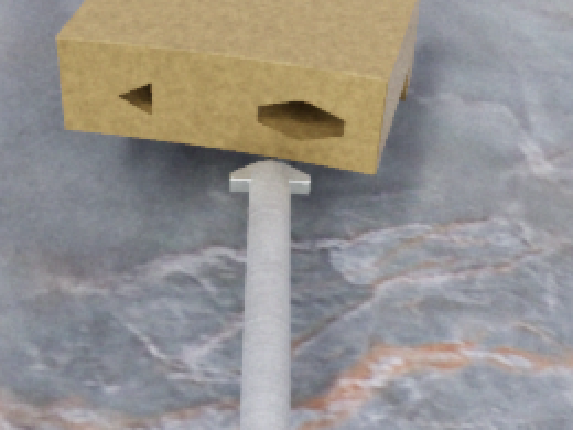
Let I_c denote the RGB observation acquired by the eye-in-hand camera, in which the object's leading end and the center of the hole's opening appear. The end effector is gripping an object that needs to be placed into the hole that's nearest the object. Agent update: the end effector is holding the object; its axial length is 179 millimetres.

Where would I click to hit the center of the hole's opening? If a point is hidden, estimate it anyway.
(300, 120)
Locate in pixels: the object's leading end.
(270, 166)
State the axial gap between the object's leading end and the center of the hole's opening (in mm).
3.0 mm
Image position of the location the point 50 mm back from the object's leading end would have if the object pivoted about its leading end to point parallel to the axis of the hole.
(192, 352)
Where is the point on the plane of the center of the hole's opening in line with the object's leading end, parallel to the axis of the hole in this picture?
(274, 157)
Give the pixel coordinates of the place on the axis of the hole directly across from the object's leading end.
(296, 129)
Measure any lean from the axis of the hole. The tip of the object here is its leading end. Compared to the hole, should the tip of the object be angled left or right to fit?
Right.
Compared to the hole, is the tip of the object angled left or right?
Left.
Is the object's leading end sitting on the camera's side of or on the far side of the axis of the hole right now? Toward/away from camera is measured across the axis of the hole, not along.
far side
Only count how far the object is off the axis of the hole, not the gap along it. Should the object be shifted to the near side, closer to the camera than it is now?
Yes
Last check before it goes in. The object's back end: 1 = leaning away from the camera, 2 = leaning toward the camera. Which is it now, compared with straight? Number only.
2
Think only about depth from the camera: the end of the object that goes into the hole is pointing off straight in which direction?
Away from the camera
